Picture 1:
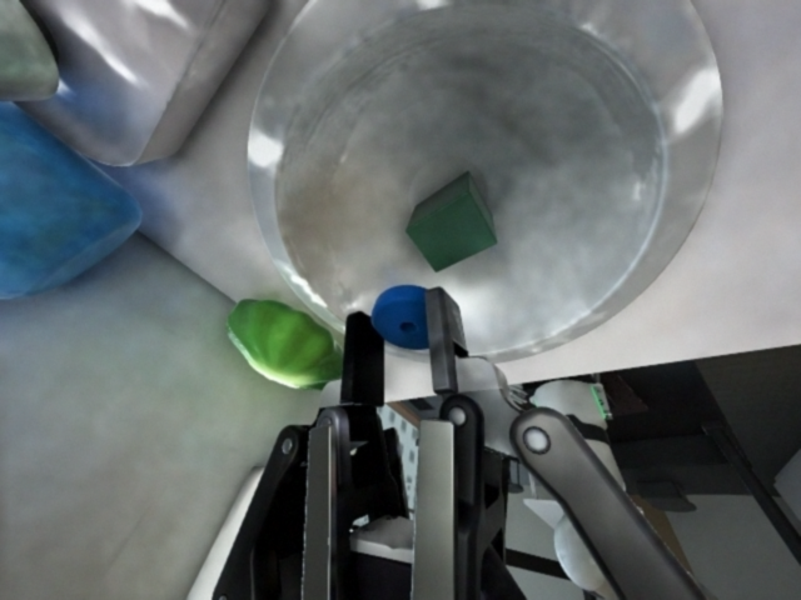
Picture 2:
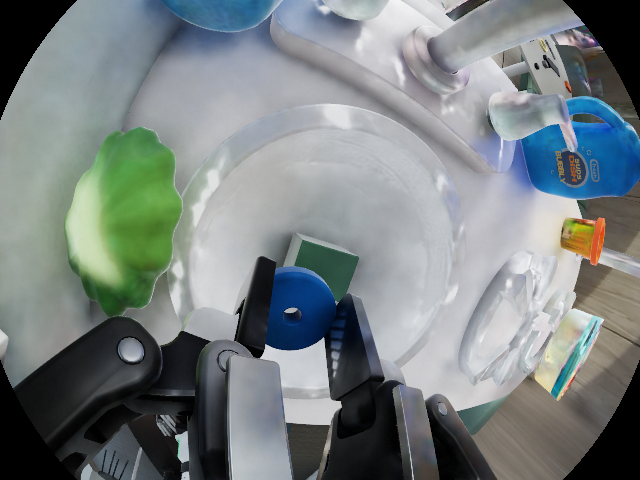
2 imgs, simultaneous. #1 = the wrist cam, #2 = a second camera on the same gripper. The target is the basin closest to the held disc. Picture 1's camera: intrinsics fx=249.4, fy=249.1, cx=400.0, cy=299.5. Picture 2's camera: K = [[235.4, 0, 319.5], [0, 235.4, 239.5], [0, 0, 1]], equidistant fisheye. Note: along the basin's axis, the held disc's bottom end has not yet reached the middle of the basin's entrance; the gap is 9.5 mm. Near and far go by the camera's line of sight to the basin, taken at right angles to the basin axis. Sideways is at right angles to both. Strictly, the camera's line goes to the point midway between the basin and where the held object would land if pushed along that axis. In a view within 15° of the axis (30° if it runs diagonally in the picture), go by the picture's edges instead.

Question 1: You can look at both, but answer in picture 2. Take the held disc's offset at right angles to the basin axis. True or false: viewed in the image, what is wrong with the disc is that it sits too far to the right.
False
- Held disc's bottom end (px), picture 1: (412, 311)
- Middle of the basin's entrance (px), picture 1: (443, 260)
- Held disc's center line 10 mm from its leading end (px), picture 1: (409, 328)
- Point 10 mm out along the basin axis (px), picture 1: (442, 274)
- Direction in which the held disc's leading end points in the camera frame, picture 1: [0.18, -0.69, 0.70]
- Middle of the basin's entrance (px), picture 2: (342, 283)
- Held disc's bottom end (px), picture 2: (289, 304)
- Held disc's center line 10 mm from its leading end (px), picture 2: (292, 316)
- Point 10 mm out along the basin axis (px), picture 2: (349, 292)
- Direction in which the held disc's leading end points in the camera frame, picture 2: [-0.21, -0.20, 0.96]
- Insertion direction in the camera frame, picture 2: [-0.23, -0.21, 0.95]
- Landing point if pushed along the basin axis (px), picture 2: (287, 295)
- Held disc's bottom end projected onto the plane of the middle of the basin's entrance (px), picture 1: (414, 298)
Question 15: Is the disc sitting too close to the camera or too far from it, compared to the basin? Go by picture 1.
Too far
